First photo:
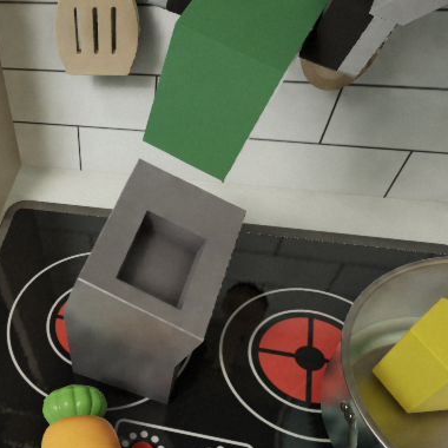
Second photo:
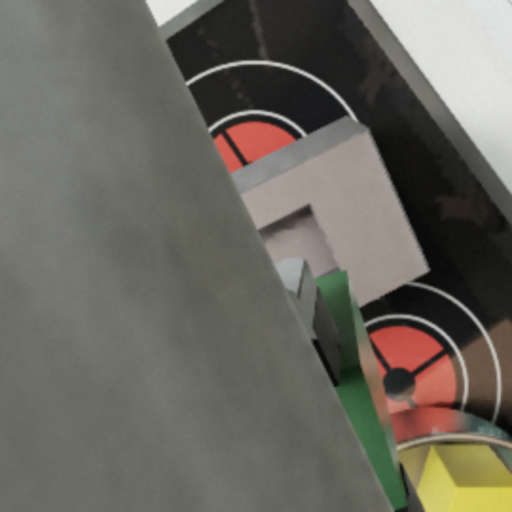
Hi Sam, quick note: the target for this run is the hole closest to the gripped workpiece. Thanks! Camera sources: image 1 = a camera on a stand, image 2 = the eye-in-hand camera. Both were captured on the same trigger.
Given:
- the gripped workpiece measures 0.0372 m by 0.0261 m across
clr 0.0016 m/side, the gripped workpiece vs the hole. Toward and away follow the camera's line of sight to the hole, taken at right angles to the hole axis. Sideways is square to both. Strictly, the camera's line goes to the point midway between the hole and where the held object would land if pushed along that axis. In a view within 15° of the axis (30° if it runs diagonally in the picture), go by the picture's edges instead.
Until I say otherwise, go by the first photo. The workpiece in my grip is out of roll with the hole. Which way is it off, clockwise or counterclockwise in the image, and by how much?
Clockwise, by 6.8°.
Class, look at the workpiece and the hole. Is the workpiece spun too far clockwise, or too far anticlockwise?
clockwise
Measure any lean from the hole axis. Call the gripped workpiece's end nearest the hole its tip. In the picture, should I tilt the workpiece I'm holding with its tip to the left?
Yes
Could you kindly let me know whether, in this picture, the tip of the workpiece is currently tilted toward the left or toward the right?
The tip is tilted toward the right.
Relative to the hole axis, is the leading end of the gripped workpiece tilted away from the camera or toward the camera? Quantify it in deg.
10.7° away
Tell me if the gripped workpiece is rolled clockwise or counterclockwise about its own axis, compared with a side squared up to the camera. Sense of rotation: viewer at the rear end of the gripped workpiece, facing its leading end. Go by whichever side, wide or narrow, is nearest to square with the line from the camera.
clockwise
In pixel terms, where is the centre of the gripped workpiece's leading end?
(210, 117)
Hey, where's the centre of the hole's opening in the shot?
(163, 257)
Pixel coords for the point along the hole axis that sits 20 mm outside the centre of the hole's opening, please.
(183, 228)
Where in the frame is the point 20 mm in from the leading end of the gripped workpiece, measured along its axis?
(235, 60)
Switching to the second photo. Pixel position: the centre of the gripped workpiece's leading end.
(281, 349)
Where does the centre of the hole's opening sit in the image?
(273, 269)
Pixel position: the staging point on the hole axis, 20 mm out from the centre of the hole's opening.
(283, 295)
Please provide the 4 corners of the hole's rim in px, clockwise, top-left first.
(197, 260), (310, 203), (345, 277), (237, 333)
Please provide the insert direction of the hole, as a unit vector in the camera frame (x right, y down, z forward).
[-0.17, -0.20, 0.96]
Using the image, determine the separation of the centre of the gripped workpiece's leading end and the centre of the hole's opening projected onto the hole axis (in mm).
68
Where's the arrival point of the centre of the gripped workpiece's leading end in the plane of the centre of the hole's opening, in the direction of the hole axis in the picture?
(248, 239)
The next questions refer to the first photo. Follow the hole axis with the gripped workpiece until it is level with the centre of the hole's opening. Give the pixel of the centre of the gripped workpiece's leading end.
(133, 249)
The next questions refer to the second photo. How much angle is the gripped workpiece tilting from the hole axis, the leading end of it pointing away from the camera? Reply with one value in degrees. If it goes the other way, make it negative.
+4.6
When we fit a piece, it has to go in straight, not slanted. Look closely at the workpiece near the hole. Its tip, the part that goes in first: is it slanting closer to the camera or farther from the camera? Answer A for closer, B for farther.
B
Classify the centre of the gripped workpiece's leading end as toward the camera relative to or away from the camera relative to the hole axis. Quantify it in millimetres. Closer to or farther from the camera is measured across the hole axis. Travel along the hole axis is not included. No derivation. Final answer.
13 mm toward
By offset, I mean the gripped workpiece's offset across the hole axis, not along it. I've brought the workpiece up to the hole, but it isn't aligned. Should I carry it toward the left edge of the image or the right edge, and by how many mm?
The right edge, 5 mm
